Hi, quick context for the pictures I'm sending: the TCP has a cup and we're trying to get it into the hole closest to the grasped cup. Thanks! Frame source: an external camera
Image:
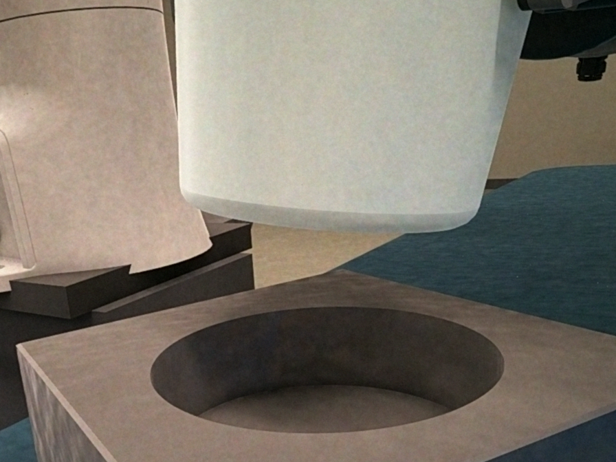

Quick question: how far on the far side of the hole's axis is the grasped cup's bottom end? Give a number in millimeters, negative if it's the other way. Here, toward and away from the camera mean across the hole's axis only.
24.5

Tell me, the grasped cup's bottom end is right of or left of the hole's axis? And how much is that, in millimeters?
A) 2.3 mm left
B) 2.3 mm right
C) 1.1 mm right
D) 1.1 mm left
B

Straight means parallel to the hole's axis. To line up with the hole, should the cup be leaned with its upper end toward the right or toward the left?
Its upper end should be leaned toward the left.

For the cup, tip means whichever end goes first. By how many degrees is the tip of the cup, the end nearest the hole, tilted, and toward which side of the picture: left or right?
9° to the left

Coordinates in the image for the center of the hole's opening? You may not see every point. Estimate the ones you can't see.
(317, 355)

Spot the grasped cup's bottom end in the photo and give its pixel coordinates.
(321, 211)

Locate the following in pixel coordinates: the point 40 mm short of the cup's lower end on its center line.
(343, 14)

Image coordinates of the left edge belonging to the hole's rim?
(154, 361)

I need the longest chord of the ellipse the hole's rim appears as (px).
353 px

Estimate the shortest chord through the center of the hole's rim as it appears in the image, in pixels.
126 px

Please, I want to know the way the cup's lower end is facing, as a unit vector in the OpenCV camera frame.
[-0.05, 0.95, 0.30]

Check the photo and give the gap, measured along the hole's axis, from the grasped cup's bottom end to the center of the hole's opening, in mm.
24.9 mm

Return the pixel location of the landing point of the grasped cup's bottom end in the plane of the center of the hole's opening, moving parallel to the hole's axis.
(326, 318)

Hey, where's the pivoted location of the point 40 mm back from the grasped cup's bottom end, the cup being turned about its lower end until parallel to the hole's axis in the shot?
(312, 15)

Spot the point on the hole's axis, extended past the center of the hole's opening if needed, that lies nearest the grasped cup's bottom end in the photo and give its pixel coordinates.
(310, 232)
